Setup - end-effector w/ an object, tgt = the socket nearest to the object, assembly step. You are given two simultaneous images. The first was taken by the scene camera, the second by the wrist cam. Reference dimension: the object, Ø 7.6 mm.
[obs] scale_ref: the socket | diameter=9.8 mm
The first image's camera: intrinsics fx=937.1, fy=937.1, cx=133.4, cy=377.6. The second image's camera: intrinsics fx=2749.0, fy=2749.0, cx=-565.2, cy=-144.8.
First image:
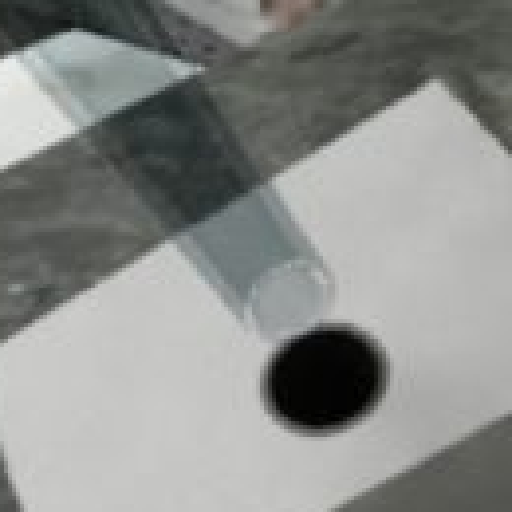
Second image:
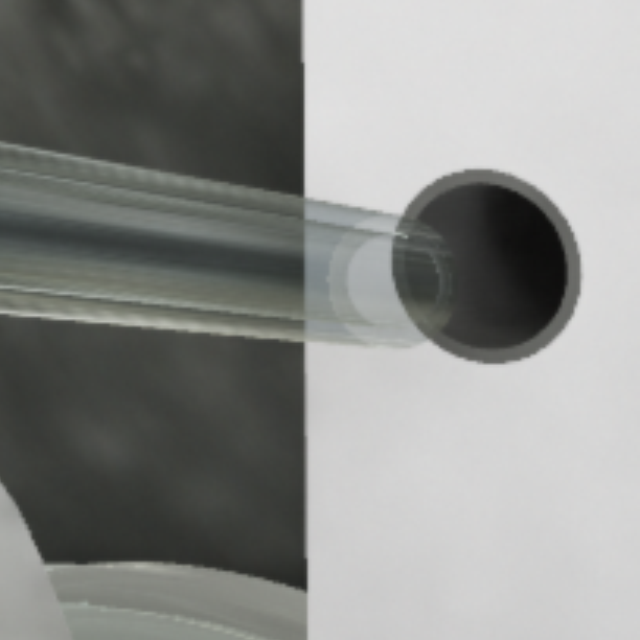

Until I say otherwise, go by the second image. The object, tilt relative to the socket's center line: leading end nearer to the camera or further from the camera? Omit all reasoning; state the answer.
further
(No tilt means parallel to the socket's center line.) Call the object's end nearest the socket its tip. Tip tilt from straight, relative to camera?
3.1° away from the camera.
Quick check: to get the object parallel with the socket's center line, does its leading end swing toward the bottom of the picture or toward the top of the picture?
up
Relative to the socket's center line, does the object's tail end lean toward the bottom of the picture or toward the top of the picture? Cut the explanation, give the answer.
up
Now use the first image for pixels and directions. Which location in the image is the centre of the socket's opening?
(322, 377)
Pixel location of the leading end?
(289, 301)
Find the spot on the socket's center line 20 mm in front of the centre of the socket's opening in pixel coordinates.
(256, 246)
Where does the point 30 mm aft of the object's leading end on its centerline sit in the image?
(80, 24)
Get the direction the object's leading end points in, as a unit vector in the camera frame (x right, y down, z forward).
[0.50, 0.44, 0.75]
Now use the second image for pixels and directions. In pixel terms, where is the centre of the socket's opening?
(484, 266)
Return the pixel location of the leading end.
(393, 281)
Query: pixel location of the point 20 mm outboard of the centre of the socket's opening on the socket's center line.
(331, 282)
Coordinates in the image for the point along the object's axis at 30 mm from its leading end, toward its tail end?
(144, 247)
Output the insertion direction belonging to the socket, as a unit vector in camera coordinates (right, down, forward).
[0.69, 0.06, 0.72]
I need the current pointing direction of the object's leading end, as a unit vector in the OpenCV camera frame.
[0.66, 0.17, 0.73]
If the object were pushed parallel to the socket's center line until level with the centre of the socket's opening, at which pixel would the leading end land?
(484, 271)
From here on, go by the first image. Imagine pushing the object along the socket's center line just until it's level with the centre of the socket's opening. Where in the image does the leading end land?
(326, 375)
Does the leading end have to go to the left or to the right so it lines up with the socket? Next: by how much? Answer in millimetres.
left, 0.3 mm
